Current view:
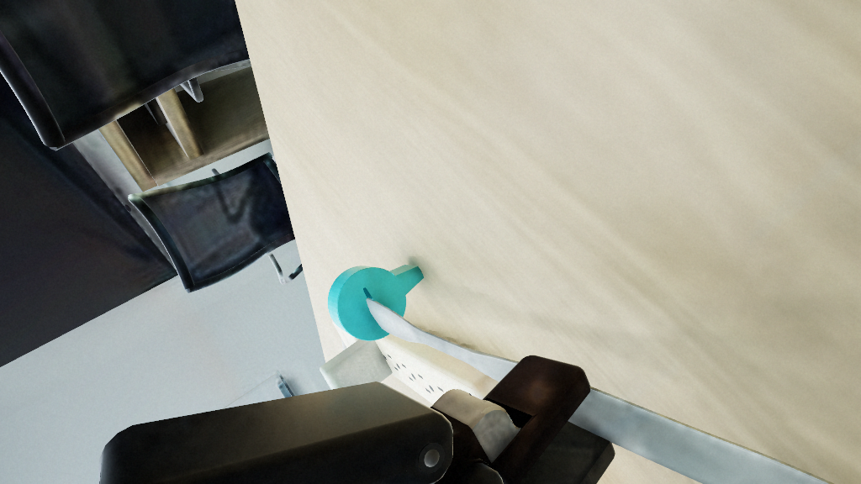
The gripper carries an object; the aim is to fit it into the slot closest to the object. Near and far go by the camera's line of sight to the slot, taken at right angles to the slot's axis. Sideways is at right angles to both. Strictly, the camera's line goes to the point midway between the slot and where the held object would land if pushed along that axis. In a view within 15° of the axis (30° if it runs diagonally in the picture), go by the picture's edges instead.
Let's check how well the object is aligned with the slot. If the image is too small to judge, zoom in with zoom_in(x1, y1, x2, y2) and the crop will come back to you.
zoom_in(330, 230, 460, 360)
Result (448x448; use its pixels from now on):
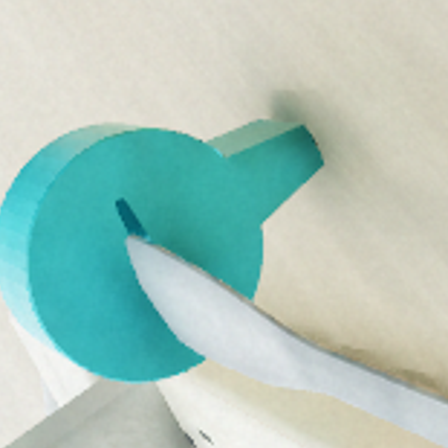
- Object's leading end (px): (144, 282)
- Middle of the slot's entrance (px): (150, 255)
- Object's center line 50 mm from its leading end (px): (282, 341)
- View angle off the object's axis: 25.7°
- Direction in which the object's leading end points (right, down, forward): [-0.51, -0.03, 0.86]
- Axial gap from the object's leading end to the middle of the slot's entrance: 3.0 mm
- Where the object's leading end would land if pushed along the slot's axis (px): (138, 280)
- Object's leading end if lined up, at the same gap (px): (156, 257)
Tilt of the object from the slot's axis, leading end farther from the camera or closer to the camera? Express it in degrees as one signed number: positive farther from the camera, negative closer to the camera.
-3.8
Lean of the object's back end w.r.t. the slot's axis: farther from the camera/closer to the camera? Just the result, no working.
Farther
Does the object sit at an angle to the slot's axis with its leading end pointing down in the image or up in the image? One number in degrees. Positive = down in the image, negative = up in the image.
-0.8
